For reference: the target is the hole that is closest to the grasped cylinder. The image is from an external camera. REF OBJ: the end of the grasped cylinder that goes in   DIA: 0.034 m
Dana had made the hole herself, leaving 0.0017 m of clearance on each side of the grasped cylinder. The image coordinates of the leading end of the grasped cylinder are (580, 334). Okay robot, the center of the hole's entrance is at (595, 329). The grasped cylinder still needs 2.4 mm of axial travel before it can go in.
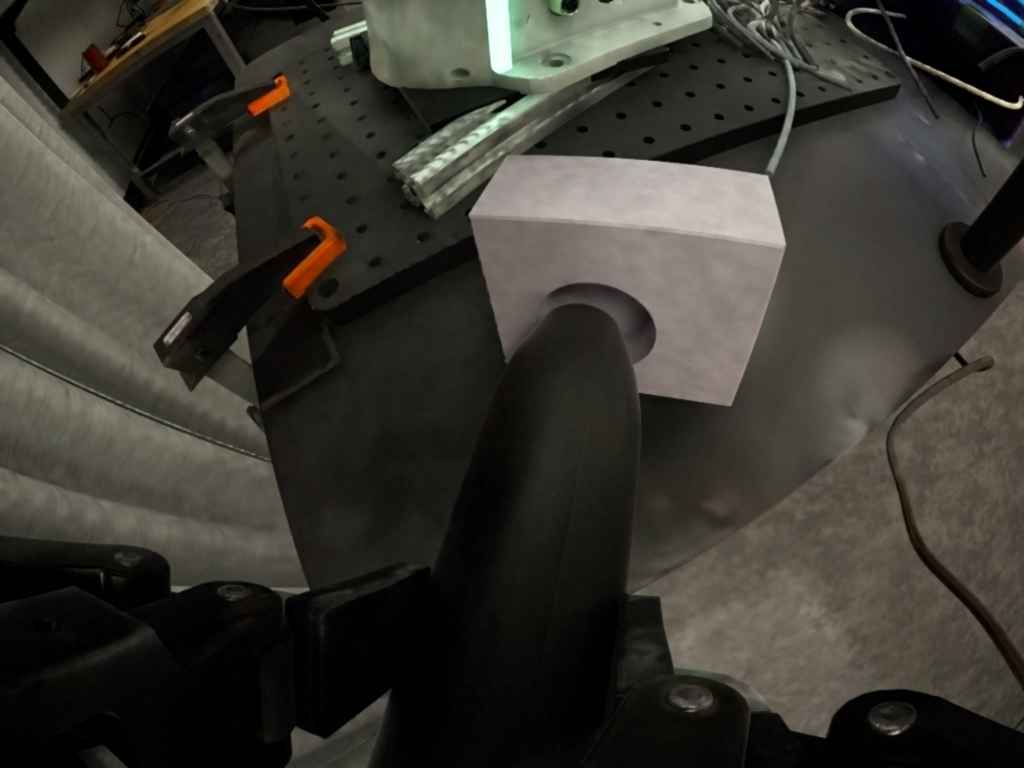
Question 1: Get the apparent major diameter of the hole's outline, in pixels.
122 px

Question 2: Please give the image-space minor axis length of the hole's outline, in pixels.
83 px

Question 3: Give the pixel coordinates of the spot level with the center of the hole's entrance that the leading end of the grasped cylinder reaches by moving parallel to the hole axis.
(582, 329)

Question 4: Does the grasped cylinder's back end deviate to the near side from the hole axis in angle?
Yes

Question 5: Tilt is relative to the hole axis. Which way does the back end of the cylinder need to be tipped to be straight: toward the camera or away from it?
The back end needs to be tipped away from the camera.

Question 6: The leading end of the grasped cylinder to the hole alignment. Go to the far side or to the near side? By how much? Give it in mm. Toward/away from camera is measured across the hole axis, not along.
Near side, 1.1 mm

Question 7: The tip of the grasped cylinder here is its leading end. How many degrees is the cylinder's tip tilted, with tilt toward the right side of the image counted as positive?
-3°

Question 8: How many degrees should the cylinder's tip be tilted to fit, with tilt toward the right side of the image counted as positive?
3°
